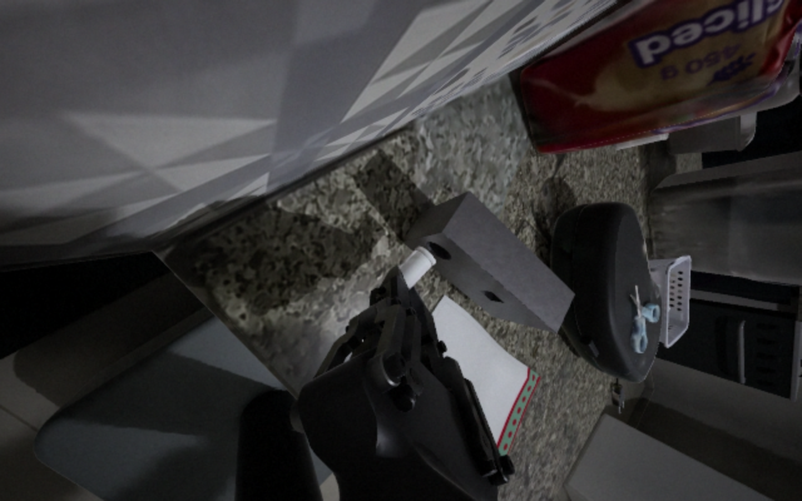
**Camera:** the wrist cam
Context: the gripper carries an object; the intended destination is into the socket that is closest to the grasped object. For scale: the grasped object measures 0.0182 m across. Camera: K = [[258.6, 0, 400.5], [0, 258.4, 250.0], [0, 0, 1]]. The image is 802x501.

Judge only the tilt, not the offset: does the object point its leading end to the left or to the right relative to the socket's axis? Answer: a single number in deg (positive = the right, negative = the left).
10
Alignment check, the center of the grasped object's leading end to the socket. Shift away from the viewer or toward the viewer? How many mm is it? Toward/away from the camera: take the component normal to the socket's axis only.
Hard to tell from this view: probably between 8.0 mm toward and 4.0 mm away. I'd look again from closer, or from another side.
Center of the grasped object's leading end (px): (426, 254)
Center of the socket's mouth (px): (438, 250)
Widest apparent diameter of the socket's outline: 30 px
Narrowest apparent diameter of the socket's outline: 10 px
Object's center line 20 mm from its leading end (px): (408, 273)
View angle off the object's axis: 75 deg
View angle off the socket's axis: 70 deg
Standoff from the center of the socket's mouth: 7.8 mm
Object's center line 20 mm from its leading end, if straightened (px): (412, 275)
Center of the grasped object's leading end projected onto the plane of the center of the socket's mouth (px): (432, 246)
